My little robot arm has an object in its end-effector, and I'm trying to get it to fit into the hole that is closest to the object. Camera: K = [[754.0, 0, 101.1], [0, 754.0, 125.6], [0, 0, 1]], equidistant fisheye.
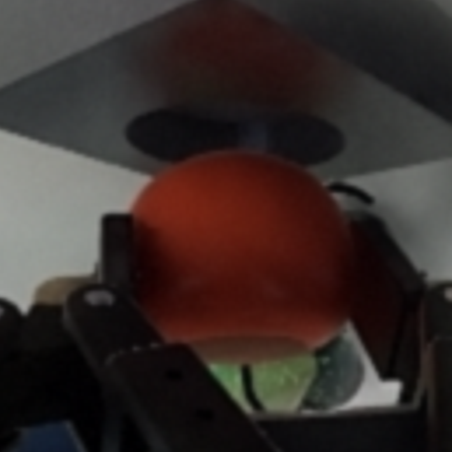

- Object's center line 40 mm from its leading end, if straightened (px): [220, 340]
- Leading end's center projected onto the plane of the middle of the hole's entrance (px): [232, 141]
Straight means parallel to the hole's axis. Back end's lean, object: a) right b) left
a
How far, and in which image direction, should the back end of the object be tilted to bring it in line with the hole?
5° to the left
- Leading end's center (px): [230, 178]
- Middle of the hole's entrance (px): [235, 142]
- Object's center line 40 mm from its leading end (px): [236, 335]
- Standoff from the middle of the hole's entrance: 0.0095 m
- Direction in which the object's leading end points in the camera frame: [0.03, -0.86, 0.50]
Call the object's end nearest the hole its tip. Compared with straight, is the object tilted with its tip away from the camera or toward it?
It's tilted with its tip away from the camera.
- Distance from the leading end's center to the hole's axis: 0.0007 m
